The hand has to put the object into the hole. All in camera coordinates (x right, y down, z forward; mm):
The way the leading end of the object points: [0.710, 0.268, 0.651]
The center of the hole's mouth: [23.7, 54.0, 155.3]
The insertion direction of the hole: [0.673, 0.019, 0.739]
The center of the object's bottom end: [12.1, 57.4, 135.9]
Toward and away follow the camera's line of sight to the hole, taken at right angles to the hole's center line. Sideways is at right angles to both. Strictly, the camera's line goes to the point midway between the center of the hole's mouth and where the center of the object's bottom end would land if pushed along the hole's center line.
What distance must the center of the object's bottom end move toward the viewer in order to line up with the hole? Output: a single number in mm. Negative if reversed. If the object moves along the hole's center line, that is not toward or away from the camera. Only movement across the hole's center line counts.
-2

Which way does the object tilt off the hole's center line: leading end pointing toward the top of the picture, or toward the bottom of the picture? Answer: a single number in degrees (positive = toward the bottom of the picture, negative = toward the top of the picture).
15

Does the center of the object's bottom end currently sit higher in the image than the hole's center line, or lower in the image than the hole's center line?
Lower
